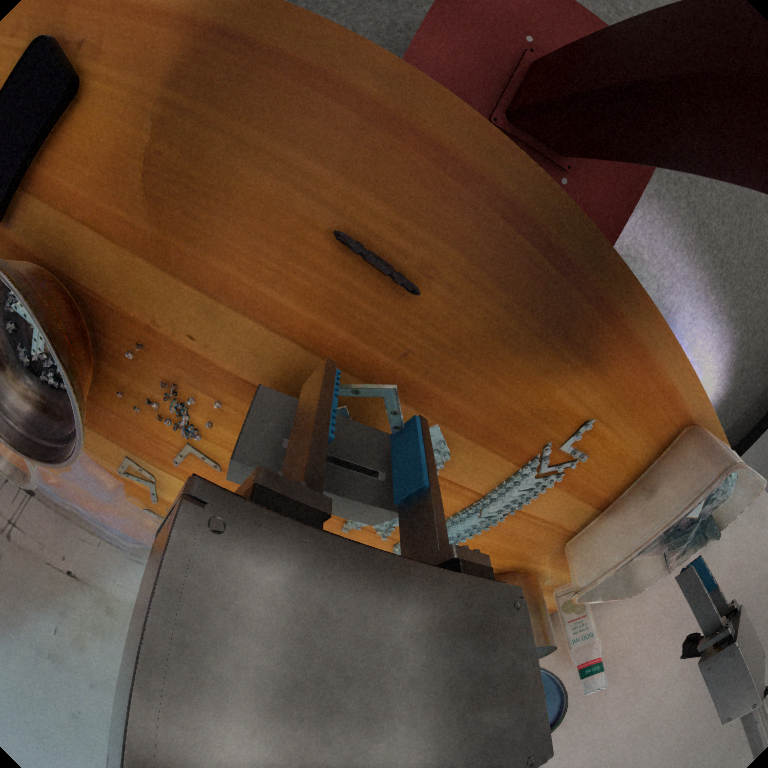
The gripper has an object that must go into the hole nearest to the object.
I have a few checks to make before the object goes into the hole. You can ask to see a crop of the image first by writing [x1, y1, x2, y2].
[270, 350, 430, 510]
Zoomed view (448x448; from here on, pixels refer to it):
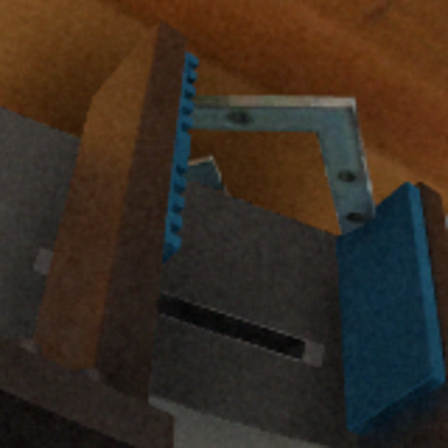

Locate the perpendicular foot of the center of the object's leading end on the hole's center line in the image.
[219, 278]

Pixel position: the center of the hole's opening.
[184, 310]

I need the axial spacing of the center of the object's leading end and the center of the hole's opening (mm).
20 mm

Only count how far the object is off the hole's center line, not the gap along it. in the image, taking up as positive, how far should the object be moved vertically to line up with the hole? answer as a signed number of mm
-21 mm

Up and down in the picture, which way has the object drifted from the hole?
Up

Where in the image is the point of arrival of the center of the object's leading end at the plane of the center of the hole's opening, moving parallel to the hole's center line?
[206, 219]

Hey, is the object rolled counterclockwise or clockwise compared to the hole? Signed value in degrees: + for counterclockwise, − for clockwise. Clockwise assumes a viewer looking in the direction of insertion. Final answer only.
-1

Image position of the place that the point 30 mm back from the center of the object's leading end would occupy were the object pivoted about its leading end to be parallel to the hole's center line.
[310, 109]

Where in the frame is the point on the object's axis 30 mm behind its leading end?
[336, 114]

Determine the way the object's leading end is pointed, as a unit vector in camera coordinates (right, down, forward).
[-0.59, 0.44, 0.68]

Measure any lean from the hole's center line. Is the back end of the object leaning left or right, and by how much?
Right, 10°

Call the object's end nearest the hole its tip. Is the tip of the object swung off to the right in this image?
No.

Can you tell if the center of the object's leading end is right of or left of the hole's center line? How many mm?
right, 4 mm

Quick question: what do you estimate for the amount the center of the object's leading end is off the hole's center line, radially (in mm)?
21 mm
